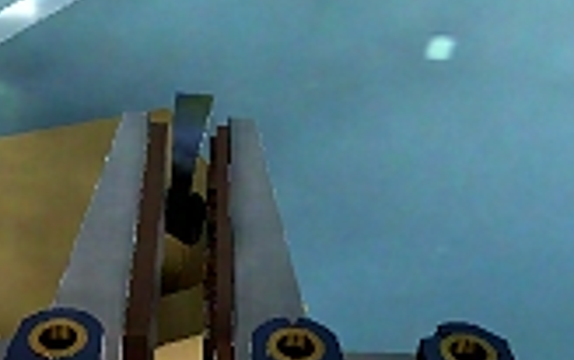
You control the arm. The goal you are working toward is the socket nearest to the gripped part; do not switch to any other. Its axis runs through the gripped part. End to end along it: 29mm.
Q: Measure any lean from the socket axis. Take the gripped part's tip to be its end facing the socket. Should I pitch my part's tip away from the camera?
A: Yes.
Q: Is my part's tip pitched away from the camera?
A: No.
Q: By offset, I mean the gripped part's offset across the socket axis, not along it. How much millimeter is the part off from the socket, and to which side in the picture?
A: 1.5 mm to the right
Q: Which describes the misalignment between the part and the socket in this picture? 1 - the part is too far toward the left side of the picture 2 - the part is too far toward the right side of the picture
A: 2
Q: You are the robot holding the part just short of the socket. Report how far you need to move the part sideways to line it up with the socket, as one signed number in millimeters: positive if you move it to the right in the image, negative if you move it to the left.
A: -1.5 mm
